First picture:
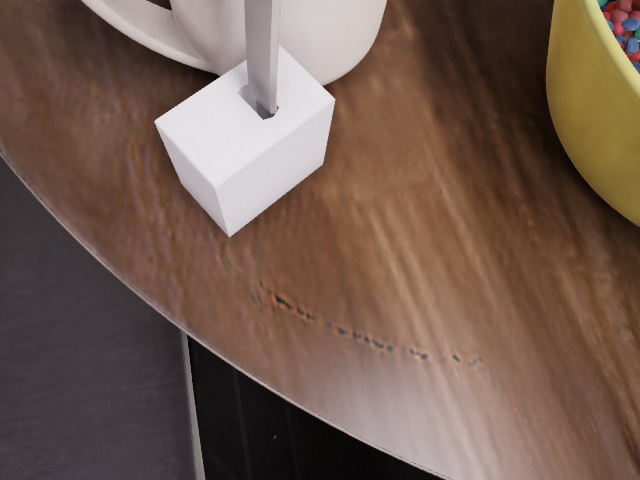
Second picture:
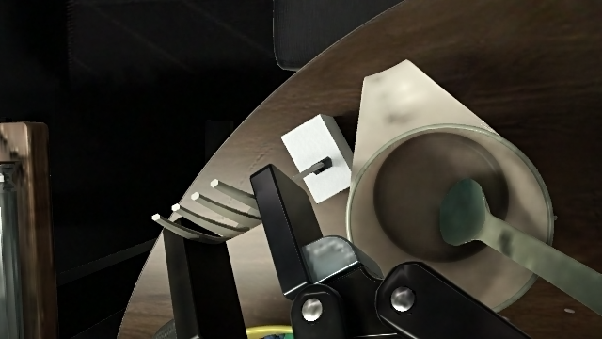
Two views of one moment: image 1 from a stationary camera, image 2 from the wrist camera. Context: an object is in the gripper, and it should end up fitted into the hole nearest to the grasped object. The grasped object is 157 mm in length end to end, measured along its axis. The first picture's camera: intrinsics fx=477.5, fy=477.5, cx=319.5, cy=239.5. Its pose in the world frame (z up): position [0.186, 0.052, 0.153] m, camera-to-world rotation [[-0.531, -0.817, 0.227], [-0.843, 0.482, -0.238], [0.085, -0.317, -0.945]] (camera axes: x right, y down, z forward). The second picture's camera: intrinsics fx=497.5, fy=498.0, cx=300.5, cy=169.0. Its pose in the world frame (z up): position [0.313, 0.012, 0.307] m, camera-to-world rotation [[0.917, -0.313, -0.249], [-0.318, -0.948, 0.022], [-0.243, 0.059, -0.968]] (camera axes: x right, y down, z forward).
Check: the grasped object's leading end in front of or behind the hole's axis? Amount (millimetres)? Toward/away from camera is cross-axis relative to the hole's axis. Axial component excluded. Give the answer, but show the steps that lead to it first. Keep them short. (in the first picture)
The first picture: leading end at (263, 102), hole at (258, 100)
The second picture: leading end at (316, 167), hole at (321, 165)
Let g be the gap along the axis, d the offset away from the first picture's camera, and s the offset to the right in the first picture
s ≈ 1.3 mm
In the first picture it looks -0.5 mm out along the axis: 0.57 g + 0.82 d - 0.01 s = -0.5
In the second picture it looks 3.2 mm out along the axis: 0.21 g - 0.9 d + 0.38 s = 3.2
Solving: g = 2.6 mm, d = -2.4 mm
=> 2.4 mm in front
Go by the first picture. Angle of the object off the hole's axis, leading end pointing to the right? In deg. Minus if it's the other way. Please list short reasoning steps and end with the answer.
Leading end at (263, 102)
30 mm back along its center line: (265, 13)
If it were straight, that would be at (259, 18)
The difference has a component of 6.3 px to the right
At about 4.77 px/mm, that's 6.3 / 4.77 = 1.3 mm
Its tail end leans asin(1.3 / 30) = 2° that way, so its leading end points to the left
=> -2
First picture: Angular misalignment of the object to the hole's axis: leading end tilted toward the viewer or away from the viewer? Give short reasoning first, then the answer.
If it were straight, the object would be seen about 35° from end-on
It's seen about 37° from end-on
Its tail end leans 37 - 35 = 2° away from the viewer, so its leading end points toward the viewer
=> toward
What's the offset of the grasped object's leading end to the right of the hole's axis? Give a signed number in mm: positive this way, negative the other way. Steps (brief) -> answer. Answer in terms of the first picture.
Leading end at (263, 102), hole at (258, 100)
Gap along the axis ≈ 2.7 mm
Pushed straight in, it lands at (263, 108)
Its miss has a component of 4.7 px to the right
Scale that way ≈ 3.65 px/mm
Offset = 4.7 / 3.65 = 1.3 mm
=> 1.3
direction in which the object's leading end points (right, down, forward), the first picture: [-0.12, 0.36, 0.92]
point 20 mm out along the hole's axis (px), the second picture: (314, 167)
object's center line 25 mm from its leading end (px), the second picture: (307, 173)
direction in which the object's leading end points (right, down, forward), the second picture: [0.20, -0.11, 0.97]
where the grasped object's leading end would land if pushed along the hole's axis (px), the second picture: (317, 167)
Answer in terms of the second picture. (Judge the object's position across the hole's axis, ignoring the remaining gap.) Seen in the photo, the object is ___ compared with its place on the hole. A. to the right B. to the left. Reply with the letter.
B
